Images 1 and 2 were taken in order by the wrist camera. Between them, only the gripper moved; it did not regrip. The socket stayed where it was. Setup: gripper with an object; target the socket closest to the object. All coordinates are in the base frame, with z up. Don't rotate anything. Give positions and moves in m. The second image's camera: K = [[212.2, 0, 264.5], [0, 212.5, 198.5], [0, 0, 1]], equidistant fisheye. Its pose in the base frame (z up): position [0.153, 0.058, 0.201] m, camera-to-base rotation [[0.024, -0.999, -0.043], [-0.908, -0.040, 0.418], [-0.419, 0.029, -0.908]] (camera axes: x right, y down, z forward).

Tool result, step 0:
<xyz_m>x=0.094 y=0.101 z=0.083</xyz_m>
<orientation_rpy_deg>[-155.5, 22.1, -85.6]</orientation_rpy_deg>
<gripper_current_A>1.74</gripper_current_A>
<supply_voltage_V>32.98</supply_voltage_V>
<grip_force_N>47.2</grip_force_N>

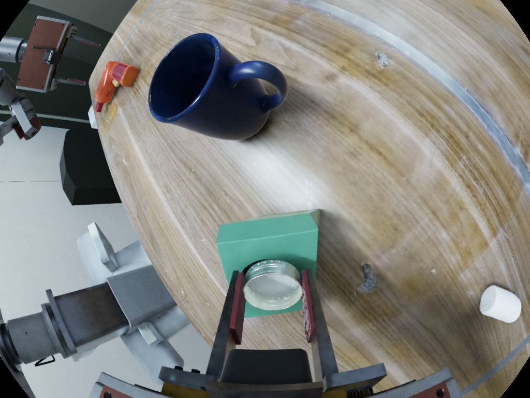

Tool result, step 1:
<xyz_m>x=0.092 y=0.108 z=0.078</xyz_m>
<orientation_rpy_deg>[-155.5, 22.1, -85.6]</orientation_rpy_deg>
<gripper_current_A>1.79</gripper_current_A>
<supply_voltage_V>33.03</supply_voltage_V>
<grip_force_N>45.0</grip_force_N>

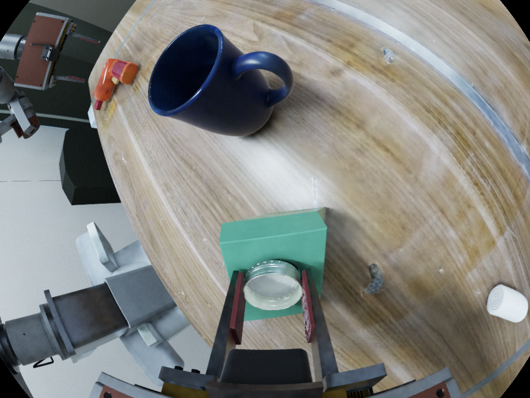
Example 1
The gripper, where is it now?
x=0.092 y=0.108 z=0.078

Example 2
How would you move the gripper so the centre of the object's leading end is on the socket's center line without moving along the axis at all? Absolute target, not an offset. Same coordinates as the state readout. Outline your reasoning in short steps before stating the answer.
Now at x=0.092 y=0.108 z=0.078
Move by x=-0.004 y=0.000 z=-0.002
x: 0.092 - 0.004 = 0.088
y: 0.108 + 0.000 = 0.108
z: 0.078 - 0.002 = 0.076
Answer: x=0.088 y=0.108 z=0.076
